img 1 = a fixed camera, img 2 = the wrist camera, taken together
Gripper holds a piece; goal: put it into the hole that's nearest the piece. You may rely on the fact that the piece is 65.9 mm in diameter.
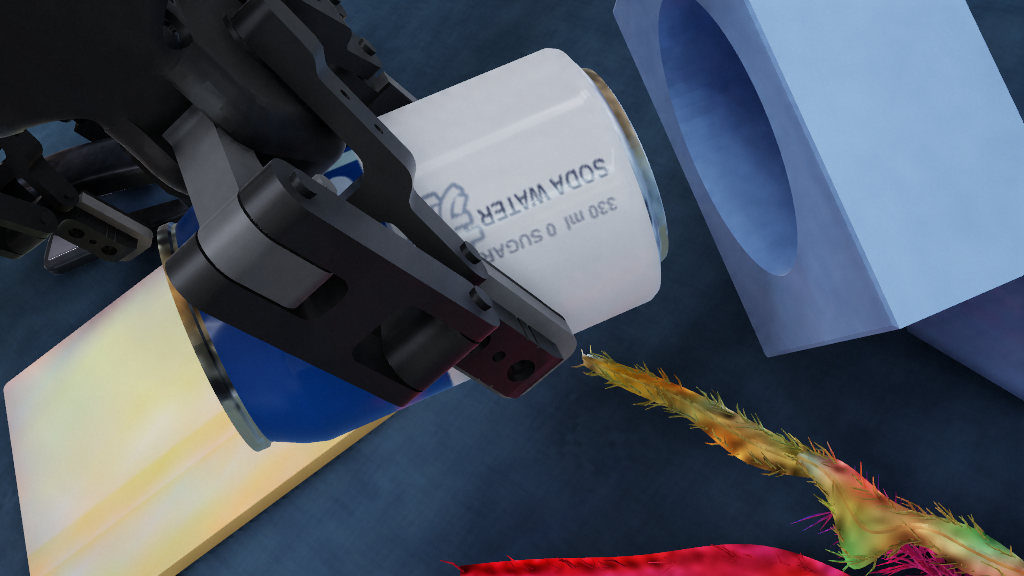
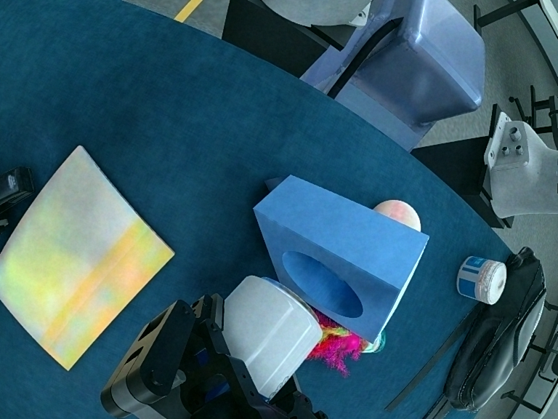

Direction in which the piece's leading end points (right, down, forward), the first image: [0.91, -0.39, 0.10]
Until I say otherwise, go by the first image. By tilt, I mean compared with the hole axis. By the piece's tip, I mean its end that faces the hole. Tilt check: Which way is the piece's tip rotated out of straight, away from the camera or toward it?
The tip is rotated 2° away from the camera.
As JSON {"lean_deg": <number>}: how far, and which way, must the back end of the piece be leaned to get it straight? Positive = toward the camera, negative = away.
{"lean_deg": -2}
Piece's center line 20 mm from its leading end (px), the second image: [271, 322]
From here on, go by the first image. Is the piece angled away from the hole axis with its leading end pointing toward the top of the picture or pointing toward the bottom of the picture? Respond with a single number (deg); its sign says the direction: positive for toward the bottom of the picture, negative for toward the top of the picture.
0
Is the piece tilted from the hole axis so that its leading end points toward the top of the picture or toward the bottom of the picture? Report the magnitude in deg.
0 degrees
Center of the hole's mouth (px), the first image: [723, 136]
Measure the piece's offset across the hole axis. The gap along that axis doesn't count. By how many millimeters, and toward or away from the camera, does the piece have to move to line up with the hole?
10.0 mm toward the camera.
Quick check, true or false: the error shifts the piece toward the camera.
False
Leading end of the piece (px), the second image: [289, 300]
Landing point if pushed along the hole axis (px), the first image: [708, 129]
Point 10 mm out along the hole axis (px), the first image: [684, 152]
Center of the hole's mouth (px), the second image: [320, 286]
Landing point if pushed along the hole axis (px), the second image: [309, 277]
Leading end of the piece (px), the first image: [624, 164]
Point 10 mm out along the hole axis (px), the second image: [312, 297]
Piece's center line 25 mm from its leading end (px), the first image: [530, 203]
